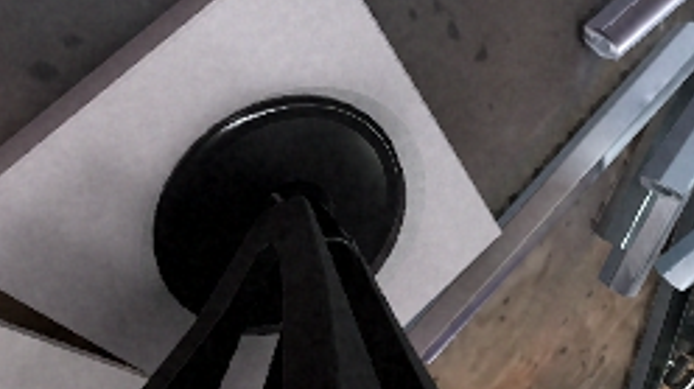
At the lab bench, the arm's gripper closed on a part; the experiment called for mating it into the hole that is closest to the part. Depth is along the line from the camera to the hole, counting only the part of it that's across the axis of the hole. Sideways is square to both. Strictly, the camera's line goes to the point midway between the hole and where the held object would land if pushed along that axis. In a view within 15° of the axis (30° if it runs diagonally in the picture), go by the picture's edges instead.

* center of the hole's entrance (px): x=299, y=231
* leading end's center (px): x=286, y=215
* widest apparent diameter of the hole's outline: 258 px
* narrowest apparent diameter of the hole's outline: 196 px
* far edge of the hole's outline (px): x=349, y=301
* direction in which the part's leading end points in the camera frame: [-0.43, -0.37, 0.82]
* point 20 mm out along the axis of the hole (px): x=327, y=270
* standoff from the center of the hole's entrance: 0.7 mm
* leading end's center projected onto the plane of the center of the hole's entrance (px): x=285, y=214
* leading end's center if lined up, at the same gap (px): x=300, y=232
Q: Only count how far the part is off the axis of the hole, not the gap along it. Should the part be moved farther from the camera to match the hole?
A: Yes
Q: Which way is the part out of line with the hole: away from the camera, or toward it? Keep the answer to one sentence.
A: It is out of line toward the camera.
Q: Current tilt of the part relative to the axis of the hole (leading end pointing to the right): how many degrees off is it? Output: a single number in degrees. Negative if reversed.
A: 0
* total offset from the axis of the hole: 8.6 mm
